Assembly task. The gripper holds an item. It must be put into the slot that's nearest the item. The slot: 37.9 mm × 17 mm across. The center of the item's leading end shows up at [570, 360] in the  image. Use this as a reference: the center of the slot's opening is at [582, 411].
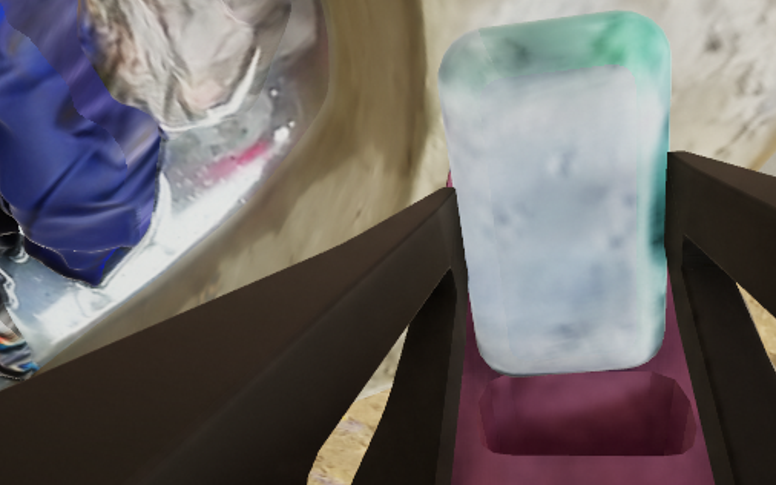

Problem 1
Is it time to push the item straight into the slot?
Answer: No. Swing the item's tail end 12 degrees nearer to the camera, pivoting on its leading end. Roll it 5 degrees clockwise, as seen from its tail end. Shift the item 2 mm to the right and 10 mm nearer to the camera. Then push it straight in.

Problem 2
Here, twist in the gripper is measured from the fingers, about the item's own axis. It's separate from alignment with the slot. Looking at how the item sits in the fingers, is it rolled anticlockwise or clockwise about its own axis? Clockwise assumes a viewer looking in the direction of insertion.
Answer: anticlockwise

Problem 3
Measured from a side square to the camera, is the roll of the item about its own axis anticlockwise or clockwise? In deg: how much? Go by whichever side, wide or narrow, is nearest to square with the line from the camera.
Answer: 5 degrees anticlockwise
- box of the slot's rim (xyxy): [476, 371, 695, 456]
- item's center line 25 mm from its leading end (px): [562, 244]
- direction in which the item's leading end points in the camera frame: [0.13, 0.89, 0.43]
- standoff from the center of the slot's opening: 2 mm
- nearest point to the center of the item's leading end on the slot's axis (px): [582, 404]
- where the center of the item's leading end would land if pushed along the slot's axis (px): [570, 367]
